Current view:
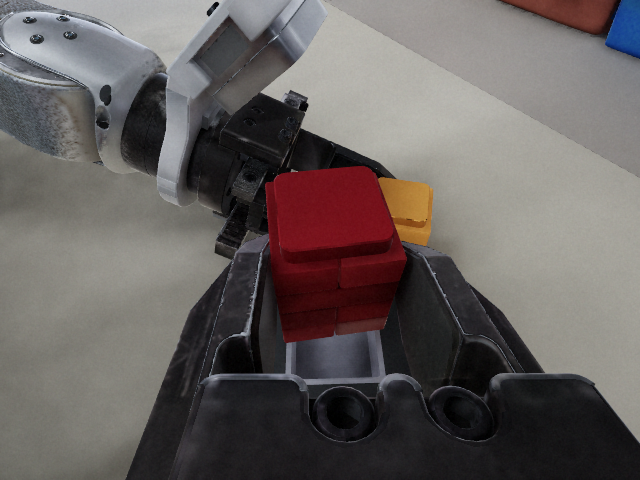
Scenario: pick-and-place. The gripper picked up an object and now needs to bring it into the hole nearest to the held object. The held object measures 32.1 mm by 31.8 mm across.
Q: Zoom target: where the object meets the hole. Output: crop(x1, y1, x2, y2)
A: crop(150, 120, 440, 410)
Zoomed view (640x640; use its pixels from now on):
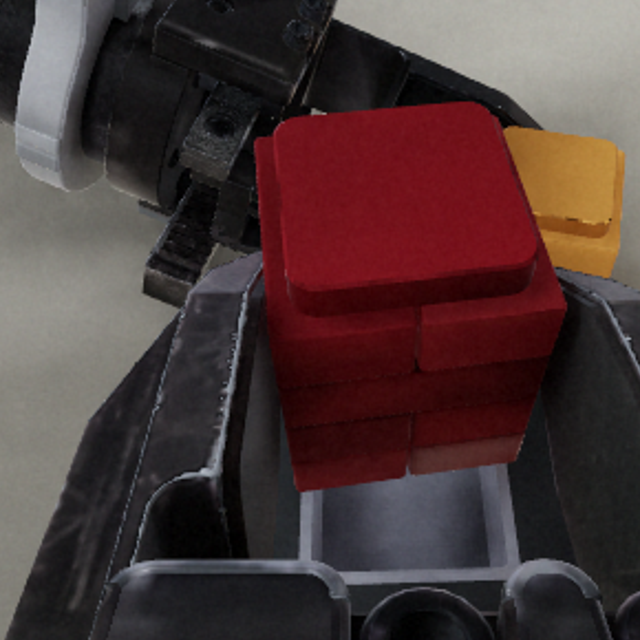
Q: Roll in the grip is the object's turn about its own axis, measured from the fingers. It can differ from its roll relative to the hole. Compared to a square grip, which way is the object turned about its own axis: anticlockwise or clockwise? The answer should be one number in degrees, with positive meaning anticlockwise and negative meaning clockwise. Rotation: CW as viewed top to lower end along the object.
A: 8
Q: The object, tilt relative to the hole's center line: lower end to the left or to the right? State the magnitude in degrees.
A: left, 1°
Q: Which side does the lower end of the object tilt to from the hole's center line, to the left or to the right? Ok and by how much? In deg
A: left, 1°
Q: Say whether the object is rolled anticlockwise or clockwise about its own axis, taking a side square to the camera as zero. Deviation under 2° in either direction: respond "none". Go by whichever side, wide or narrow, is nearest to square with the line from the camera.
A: anticlockwise
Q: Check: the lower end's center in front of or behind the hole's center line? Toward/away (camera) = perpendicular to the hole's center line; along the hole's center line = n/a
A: behind
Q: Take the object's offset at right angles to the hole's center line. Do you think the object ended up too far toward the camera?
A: No
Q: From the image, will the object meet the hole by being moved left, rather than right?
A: No
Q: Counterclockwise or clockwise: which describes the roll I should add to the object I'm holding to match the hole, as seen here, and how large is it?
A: Clockwise, 7°.
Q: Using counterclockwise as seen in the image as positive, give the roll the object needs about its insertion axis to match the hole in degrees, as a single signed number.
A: -7
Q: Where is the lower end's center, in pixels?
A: (390, 382)
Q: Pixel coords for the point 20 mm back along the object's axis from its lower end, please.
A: (393, 306)
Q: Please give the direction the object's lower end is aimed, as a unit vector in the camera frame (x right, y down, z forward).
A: [0.00, 0.63, 0.78]
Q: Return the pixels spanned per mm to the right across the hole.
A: 5.5
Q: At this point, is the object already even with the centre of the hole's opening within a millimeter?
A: no
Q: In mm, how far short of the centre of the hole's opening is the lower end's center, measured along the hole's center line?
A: 29 mm
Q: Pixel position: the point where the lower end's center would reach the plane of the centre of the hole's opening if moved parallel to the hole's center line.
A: (391, 462)
